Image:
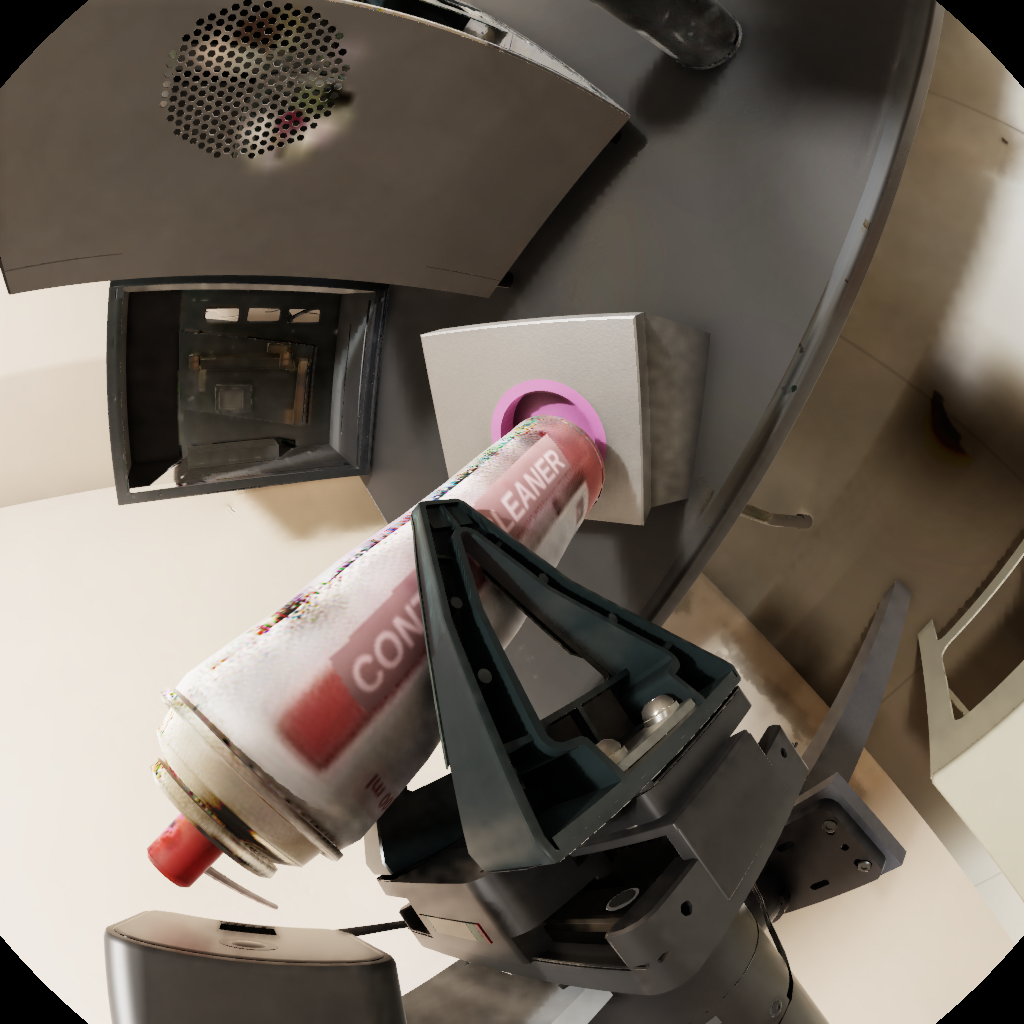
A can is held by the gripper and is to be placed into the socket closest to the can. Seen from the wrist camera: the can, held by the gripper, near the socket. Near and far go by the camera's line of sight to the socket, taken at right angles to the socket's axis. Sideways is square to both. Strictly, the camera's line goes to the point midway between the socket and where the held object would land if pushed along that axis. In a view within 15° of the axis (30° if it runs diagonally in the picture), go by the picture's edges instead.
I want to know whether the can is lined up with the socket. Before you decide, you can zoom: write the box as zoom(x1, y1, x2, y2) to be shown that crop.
zoom(130, 260, 660, 790)
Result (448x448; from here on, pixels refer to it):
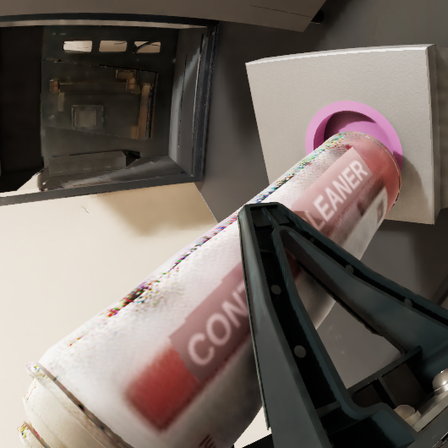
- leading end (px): [357, 175]
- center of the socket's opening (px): [351, 153]
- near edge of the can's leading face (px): [388, 146]
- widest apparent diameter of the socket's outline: 87 px
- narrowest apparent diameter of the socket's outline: 74 px
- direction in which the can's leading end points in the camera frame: [0.44, -0.47, 0.76]
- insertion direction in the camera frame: [0.44, -0.47, 0.76]
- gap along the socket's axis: 20 mm
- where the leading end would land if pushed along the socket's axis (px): [371, 161]
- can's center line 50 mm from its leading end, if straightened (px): [311, 224]
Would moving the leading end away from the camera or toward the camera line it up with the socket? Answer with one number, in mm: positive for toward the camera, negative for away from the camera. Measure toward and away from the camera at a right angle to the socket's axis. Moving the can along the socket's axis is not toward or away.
-5
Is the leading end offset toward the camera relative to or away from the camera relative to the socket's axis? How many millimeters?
toward, 5 mm
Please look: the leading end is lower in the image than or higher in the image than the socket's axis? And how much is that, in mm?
lower, 11 mm
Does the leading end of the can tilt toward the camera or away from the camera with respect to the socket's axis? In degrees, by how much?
0 degrees
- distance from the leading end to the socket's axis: 12 mm
